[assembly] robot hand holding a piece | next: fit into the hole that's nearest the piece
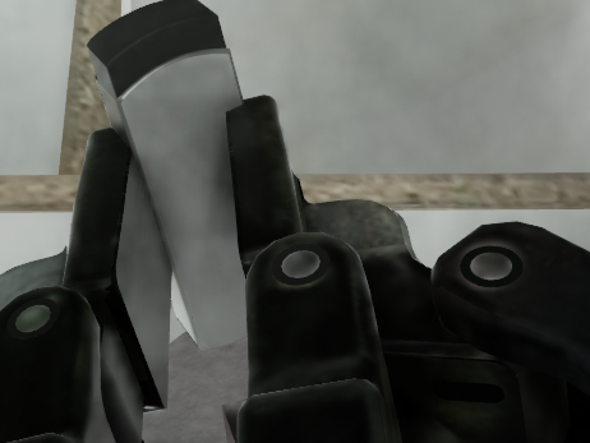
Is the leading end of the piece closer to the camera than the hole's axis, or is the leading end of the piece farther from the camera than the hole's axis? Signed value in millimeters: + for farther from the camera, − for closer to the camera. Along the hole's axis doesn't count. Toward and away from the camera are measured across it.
-2.0
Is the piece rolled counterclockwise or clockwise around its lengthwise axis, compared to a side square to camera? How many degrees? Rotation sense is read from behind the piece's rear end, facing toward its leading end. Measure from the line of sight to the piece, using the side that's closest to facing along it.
15.3° counterclockwise
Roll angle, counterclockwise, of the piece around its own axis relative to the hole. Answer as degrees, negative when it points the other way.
+19.6
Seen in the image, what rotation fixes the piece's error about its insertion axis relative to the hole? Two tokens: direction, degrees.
clockwise 19.6
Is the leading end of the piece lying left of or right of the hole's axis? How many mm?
1.6 mm left
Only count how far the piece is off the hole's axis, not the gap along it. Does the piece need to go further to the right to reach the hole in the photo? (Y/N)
Y
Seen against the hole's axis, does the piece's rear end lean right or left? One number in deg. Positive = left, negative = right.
-0.9
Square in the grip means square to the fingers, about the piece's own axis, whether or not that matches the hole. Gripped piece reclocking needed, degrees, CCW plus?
-24.5°
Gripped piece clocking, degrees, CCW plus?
+24.5°
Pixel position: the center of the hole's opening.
(280, 415)
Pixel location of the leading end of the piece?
(239, 319)
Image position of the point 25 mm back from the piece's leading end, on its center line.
(202, 196)
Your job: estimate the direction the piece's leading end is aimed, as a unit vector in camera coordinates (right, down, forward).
[0.24, 0.84, 0.50]
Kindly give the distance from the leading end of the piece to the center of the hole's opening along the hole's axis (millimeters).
25.7
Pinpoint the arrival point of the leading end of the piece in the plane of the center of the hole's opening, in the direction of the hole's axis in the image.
(274, 427)
